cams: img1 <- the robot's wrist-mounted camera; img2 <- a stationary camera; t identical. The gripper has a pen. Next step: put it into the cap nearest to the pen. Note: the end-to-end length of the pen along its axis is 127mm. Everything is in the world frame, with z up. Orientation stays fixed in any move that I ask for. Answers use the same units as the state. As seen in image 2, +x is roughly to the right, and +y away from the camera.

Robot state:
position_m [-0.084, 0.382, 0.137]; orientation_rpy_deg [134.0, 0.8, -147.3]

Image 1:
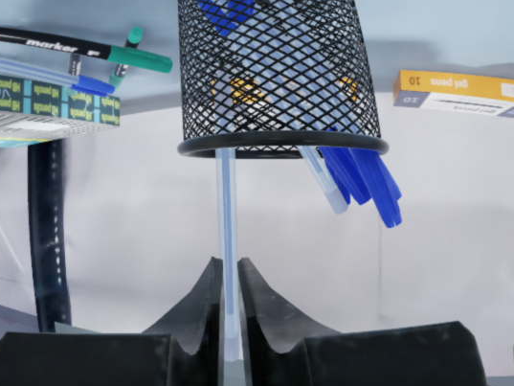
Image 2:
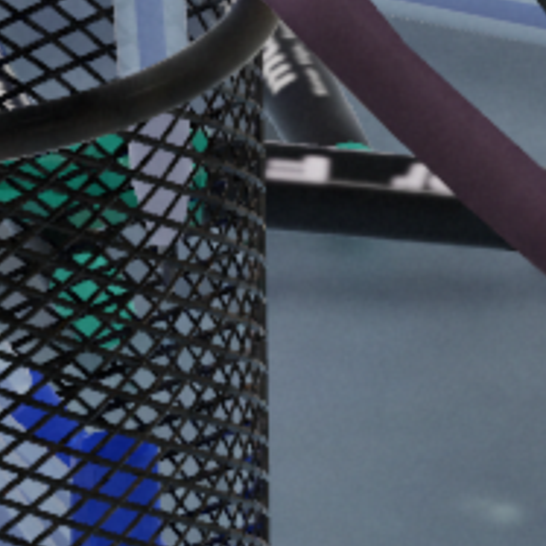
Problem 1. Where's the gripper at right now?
[-0.084, 0.382, 0.137]
